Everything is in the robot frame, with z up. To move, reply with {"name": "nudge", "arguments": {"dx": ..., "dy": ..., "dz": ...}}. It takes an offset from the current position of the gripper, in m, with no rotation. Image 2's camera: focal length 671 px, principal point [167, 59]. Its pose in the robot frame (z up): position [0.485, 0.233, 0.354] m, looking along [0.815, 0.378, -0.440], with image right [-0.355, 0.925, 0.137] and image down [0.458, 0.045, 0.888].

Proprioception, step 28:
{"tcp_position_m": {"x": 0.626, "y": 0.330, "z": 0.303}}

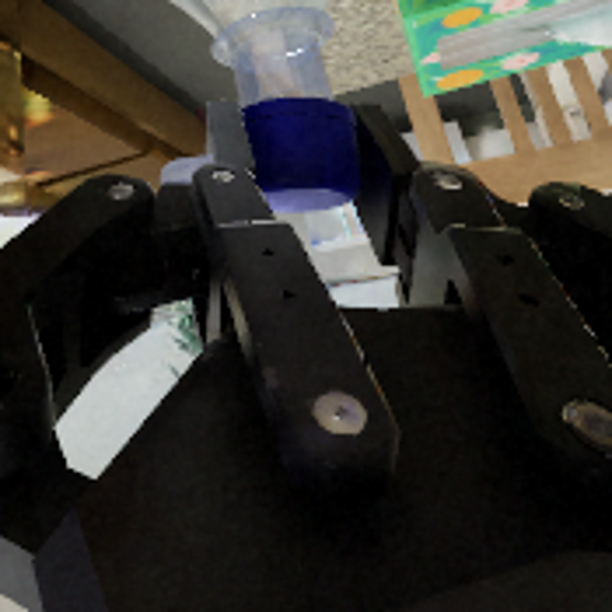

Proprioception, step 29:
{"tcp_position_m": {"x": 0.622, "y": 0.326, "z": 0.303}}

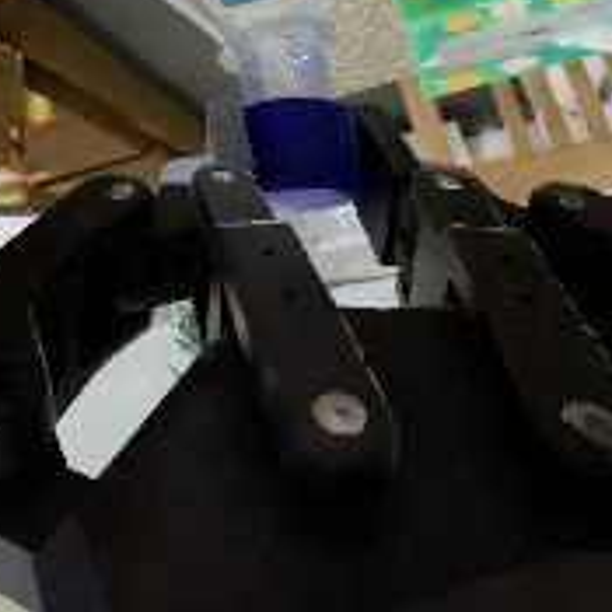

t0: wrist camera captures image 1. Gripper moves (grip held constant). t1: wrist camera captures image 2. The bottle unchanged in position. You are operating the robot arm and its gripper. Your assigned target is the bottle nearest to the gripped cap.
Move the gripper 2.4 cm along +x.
{"name": "nudge", "arguments": {"dx": 0.024, "dy": 0.000, "dz": 0.000}}
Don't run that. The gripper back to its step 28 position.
{"name": "nudge", "arguments": {"dx": 0.004, "dy": 0.004, "dz": 0.000}}
